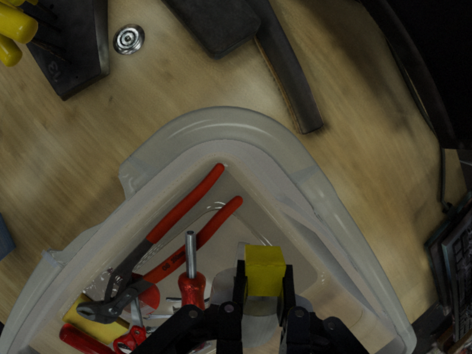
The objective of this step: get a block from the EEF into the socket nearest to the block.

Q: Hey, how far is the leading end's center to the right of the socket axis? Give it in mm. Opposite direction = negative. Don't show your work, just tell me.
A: 5.6
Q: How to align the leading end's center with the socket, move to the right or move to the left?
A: Left
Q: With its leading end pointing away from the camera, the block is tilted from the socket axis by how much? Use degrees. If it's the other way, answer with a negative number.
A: 2.4
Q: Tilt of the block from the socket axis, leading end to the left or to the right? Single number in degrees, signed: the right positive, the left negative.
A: 6.9
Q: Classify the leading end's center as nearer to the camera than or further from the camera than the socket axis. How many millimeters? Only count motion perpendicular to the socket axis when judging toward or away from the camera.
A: Nearer, 9.2 mm
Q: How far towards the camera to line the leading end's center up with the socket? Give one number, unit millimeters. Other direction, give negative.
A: -9.2
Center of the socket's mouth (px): (250, 288)
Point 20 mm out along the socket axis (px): (257, 267)
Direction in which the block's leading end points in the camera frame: [-0.09, 0.94, 0.33]
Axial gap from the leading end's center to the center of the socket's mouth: 12.7 mm
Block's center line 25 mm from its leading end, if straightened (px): (269, 255)
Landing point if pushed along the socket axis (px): (255, 297)
